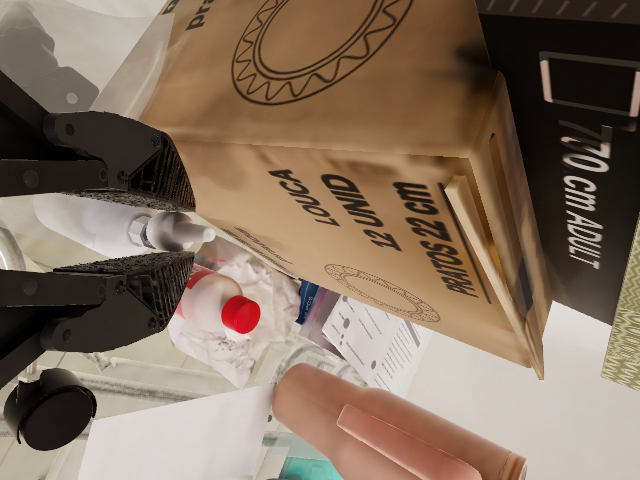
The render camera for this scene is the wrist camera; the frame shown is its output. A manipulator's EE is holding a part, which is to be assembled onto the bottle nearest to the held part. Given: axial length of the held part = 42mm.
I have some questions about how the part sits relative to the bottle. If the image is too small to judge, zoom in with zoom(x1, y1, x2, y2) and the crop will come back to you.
zoom(100, 170, 240, 310)
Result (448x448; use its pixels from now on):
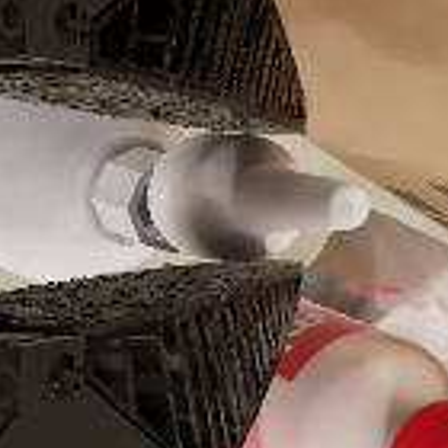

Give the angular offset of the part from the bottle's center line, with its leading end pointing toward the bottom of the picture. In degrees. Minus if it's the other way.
6.2

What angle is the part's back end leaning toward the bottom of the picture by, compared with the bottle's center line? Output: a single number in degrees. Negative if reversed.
-6.2

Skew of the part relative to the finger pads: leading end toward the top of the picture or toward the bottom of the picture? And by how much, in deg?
0.4° up

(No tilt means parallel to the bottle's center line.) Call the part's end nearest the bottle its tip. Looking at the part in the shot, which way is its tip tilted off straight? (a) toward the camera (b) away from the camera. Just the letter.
b

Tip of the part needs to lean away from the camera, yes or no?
No

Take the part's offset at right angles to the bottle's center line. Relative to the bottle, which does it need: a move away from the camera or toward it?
toward

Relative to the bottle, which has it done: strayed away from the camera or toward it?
away

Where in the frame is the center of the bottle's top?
(174,206)

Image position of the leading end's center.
(209,195)

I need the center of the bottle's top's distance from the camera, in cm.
20.7 cm

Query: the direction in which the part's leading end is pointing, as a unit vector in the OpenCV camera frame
[-0.72, -0.05, 0.70]

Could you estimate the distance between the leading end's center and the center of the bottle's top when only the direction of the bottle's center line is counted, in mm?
2

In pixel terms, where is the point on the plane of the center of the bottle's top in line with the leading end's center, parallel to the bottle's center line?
(203,193)

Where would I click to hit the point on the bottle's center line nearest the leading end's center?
(180,208)
